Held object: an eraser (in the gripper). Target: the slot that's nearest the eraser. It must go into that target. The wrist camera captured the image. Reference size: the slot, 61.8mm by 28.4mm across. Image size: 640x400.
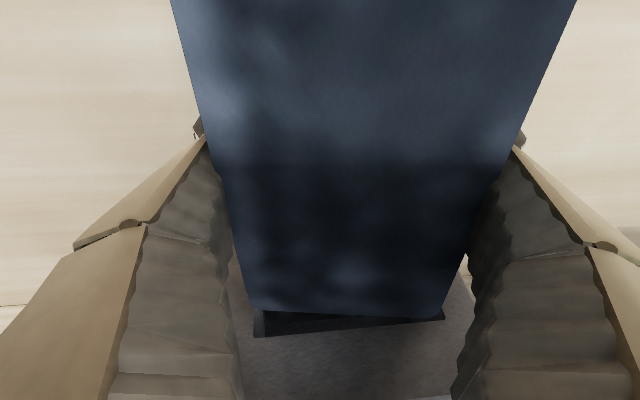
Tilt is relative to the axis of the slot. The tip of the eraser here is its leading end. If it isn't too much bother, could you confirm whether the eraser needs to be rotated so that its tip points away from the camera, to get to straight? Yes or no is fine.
No
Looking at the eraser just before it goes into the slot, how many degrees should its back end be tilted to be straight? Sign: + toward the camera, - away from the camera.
-4°
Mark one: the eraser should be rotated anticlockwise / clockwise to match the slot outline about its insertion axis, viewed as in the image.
anticlockwise
